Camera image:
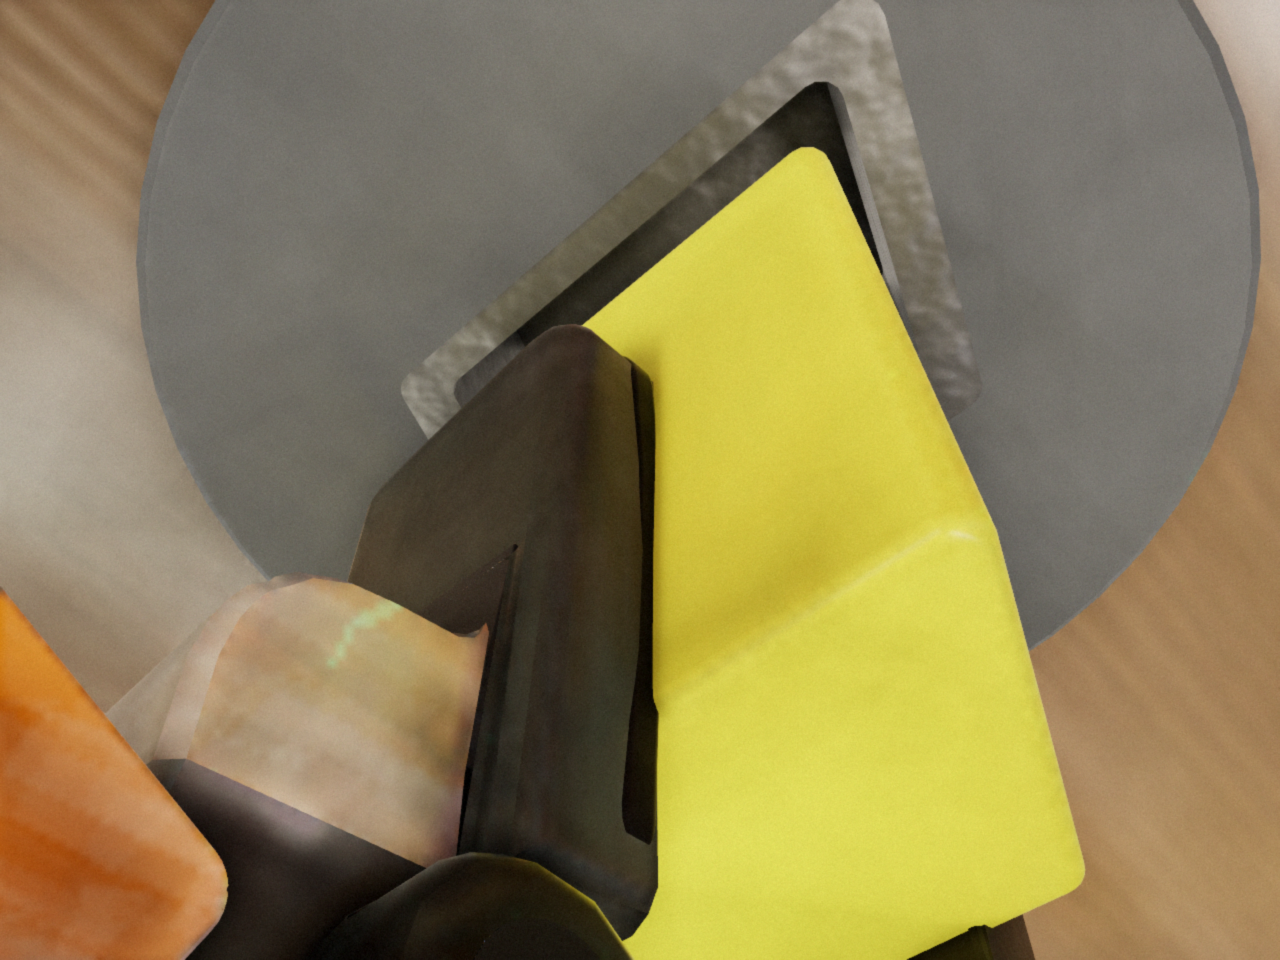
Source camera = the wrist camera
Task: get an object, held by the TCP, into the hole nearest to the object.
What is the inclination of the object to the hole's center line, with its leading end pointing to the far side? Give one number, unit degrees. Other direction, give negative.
-2.5
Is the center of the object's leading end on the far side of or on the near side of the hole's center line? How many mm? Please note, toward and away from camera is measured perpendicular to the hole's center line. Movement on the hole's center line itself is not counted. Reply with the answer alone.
Far side, 0.4 mm
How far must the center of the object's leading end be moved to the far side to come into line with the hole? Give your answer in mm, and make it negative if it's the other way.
-0.4
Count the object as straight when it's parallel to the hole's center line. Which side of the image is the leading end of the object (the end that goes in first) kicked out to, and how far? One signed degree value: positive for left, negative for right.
2.8°
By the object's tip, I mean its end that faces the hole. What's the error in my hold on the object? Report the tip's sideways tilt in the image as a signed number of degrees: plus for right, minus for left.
-2.8°
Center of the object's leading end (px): [669, 452]
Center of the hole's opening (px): [690, 394]
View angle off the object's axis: 36.2°
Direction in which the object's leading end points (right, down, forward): [-0.03, -0.61, 0.79]
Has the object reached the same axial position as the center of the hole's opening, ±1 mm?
No
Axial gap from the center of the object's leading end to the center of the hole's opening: 8.3 mm
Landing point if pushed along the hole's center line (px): [669, 399]
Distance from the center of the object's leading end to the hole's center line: 1.9 mm
